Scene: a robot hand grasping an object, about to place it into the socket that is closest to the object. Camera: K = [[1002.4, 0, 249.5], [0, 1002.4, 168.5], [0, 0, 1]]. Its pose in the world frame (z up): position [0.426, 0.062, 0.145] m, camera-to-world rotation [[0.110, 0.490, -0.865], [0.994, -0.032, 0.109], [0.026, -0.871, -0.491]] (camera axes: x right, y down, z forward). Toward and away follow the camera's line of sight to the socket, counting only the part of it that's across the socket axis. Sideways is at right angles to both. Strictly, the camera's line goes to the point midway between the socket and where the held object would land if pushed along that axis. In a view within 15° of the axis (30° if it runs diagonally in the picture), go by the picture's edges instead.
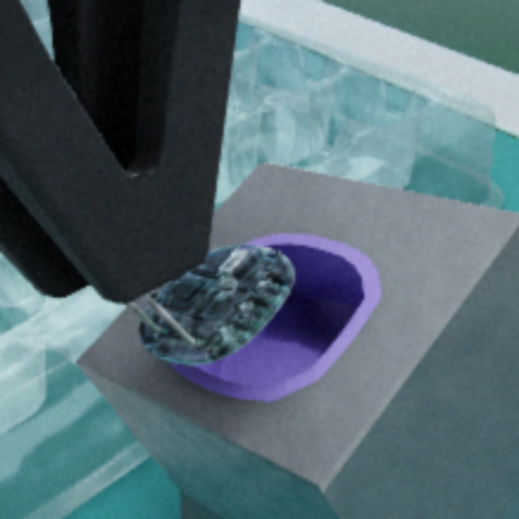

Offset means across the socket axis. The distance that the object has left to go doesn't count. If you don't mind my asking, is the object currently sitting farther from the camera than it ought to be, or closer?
closer

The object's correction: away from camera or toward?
Away from the camera.

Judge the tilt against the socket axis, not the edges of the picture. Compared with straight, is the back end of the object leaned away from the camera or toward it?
Away from the camera

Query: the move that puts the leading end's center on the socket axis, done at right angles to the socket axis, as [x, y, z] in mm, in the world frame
[-4.2, 4.1, 2.3]

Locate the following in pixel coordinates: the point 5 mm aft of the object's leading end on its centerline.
(197, 277)

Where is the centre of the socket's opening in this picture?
(268, 309)

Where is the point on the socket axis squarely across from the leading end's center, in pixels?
(244, 270)

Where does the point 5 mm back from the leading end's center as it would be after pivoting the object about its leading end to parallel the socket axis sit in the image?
(200, 278)

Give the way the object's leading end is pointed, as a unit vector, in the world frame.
[0.05, 0.52, -0.86]

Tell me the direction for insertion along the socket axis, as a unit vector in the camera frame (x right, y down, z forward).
[0.43, 0.74, 0.52]

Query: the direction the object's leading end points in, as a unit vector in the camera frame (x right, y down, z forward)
[0.50, 0.75, 0.43]

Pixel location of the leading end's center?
(217, 303)

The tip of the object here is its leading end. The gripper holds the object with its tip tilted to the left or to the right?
The tip is tilted to the right.
